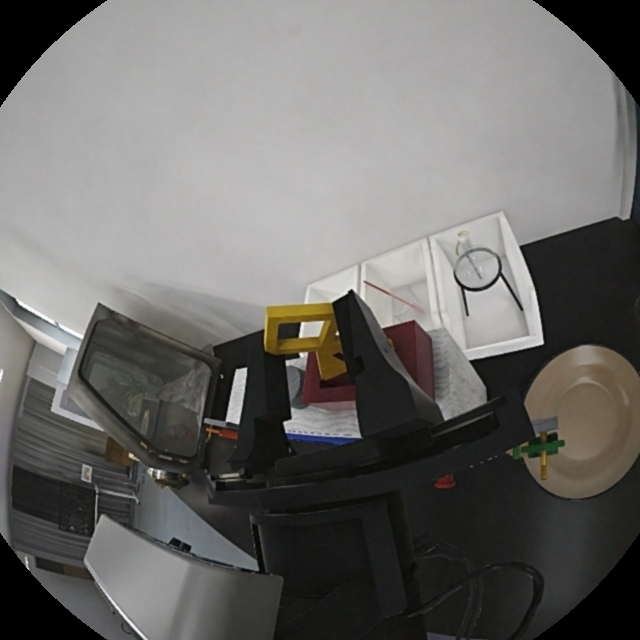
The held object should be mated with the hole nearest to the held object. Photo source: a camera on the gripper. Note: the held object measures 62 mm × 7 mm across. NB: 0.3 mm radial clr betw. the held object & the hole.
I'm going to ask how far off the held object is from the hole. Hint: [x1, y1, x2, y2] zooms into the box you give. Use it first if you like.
[180, 220, 480, 520]
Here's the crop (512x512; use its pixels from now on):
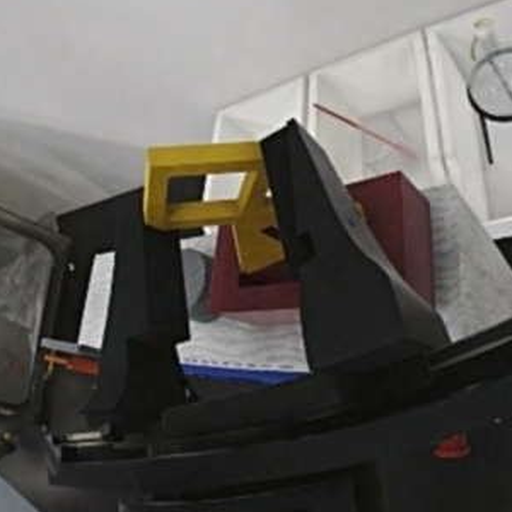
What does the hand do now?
Tilt the held object's back end 9 deg away from the viewer, pivoting on its leading end. Twist it 17 deg clockwise, as seen from its back end. Move the held object 1.60 cm toward the bottom of the picture and 0.34 cm away from the viewer. Then slide it straight in.
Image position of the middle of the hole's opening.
(289,274)
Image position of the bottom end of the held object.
(304,242)
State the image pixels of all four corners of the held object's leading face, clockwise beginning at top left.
(247,260), (362,207), (367,221), (250,274)
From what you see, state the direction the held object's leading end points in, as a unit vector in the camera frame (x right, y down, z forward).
[0.55, 0.36, 0.75]
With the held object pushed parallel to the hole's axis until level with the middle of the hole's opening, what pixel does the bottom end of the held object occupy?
(309,245)
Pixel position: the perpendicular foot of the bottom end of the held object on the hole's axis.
(283,272)
